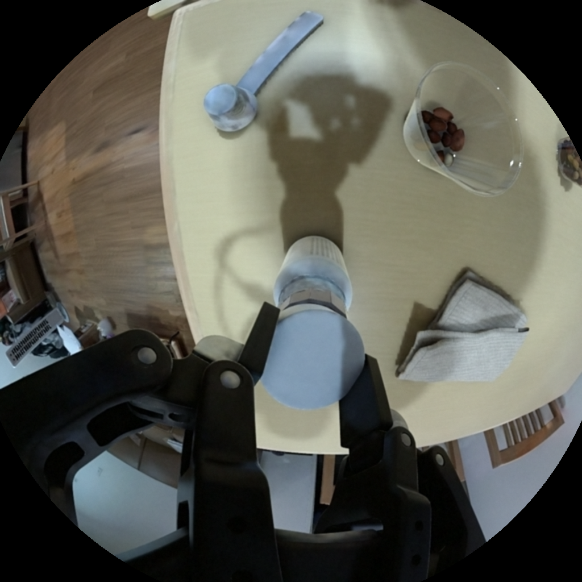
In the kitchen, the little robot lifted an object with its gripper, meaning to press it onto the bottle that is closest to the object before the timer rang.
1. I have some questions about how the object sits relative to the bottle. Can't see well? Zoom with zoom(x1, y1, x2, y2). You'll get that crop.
zoom(220, 270, 360, 410)
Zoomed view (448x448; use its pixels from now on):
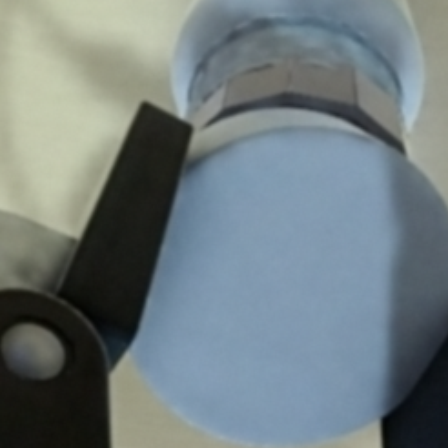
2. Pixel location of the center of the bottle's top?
(294, 199)
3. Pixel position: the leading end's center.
(278, 259)
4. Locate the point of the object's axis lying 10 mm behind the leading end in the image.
(290, 283)
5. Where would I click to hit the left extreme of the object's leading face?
(124, 255)
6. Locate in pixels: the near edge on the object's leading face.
(273, 107)
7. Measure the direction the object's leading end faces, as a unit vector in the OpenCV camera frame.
[-0.09, -0.06, 0.99]
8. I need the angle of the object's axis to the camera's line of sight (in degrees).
21
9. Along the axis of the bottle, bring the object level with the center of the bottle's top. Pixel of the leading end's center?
(282, 210)
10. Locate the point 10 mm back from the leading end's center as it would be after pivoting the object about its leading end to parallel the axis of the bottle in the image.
(274, 309)
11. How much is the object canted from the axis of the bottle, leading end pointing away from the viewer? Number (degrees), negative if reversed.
25
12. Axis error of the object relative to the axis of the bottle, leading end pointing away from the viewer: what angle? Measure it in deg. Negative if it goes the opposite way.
25
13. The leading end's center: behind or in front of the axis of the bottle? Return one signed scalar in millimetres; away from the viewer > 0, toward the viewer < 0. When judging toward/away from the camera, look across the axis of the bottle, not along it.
2
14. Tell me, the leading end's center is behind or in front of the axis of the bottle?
Behind
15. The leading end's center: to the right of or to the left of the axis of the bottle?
Left
